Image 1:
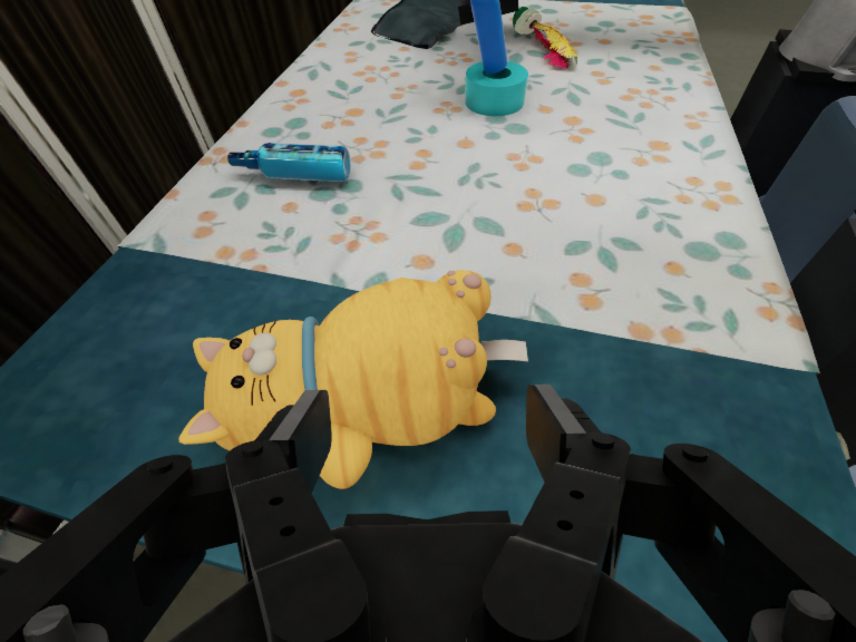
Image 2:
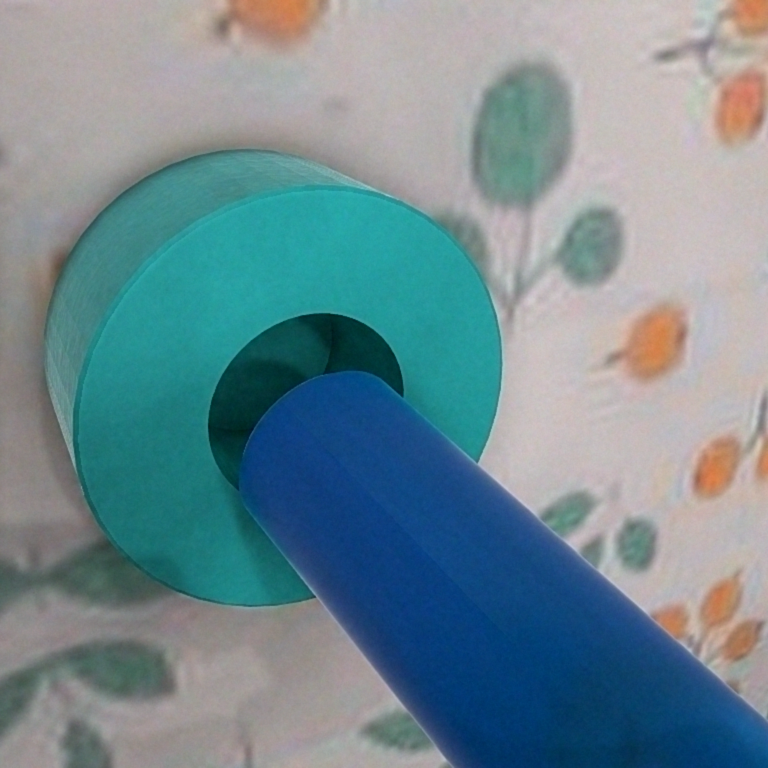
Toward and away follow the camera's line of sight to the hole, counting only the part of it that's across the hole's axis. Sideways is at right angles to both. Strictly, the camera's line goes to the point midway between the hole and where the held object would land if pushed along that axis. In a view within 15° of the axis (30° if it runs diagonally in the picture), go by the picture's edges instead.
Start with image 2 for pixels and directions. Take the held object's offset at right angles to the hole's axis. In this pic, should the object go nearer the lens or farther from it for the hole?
Nearer
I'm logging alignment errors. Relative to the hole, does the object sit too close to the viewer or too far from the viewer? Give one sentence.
It sits too far from the viewer.
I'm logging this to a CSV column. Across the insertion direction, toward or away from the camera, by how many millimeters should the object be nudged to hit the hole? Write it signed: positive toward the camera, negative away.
1.0
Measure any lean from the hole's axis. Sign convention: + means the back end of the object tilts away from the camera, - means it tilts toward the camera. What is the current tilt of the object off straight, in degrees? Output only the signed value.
+17
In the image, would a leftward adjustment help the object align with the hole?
No
